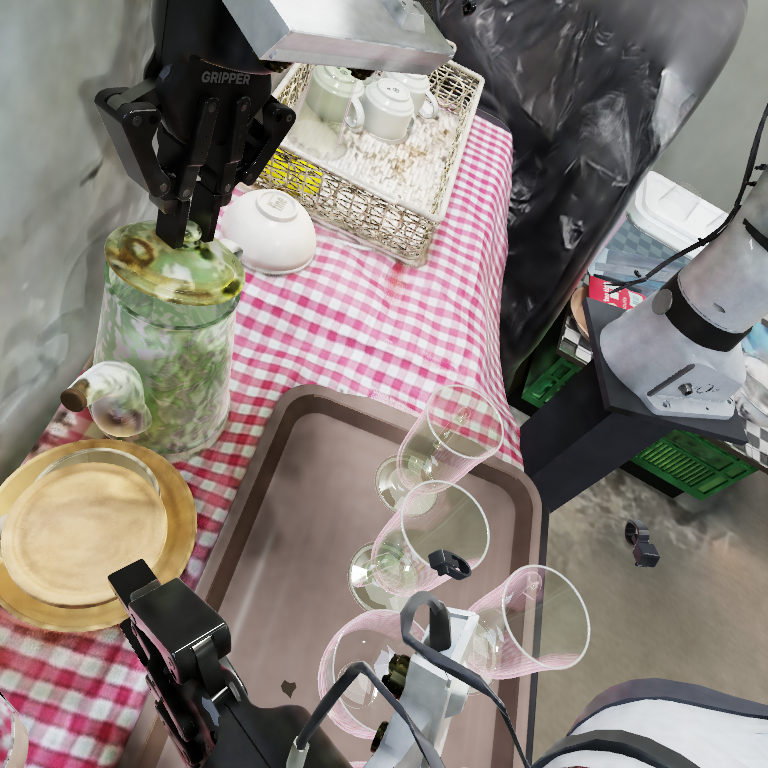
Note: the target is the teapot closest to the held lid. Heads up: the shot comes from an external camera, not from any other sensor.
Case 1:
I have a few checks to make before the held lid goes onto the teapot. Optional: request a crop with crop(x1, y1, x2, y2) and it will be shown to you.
crop(90, 110, 350, 370)
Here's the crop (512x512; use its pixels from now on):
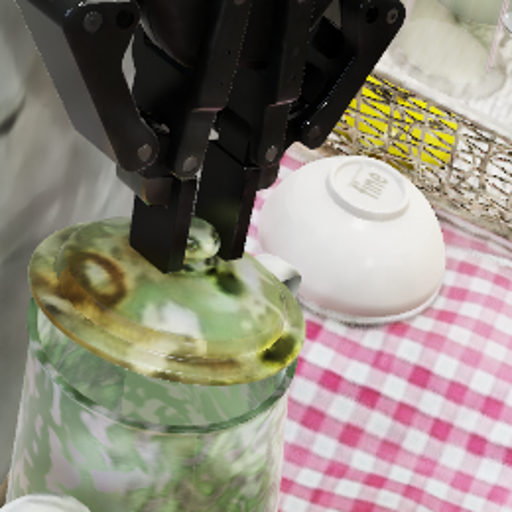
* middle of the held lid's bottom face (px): x=172, y=303
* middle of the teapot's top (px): x=168, y=330
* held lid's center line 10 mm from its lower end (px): x=177, y=280
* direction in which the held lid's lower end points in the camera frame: [-0.38, 0.70, 0.60]
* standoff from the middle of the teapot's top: 15.5 mm
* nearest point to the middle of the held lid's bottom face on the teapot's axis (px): x=171, y=302
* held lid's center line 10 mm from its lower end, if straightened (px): x=174, y=283
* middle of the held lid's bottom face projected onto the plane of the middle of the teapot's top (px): x=168, y=331
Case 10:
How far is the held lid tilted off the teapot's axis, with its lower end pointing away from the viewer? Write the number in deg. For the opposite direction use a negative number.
-12
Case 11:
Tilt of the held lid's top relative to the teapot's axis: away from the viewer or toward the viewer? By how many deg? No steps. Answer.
away, 12 degrees
